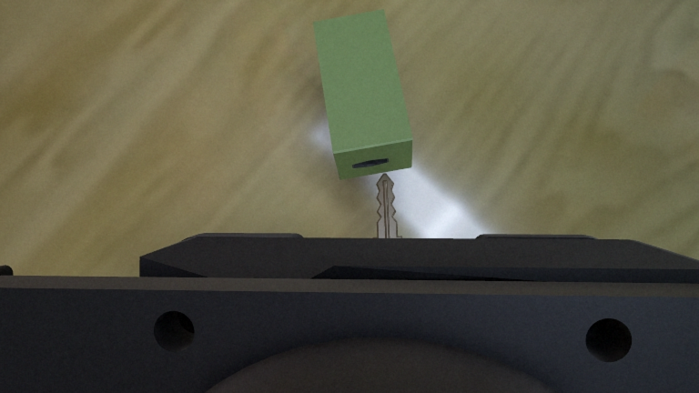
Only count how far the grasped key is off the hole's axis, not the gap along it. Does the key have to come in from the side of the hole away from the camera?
Yes
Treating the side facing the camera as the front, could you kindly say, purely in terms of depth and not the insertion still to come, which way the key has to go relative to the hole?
Toward the front
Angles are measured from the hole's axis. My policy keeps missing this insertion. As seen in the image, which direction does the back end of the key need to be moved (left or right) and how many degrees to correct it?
Right, 8 degrees
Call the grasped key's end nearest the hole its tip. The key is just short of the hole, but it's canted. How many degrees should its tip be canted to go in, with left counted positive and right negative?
+8°
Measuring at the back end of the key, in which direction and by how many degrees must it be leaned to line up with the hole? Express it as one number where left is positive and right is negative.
-8°
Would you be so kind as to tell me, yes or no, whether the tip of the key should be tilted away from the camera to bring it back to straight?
Yes
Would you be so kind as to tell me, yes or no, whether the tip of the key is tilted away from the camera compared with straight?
No
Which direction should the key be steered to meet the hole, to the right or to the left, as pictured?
It should be steered to the left.
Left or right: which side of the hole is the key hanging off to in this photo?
right
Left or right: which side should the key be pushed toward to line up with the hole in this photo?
left
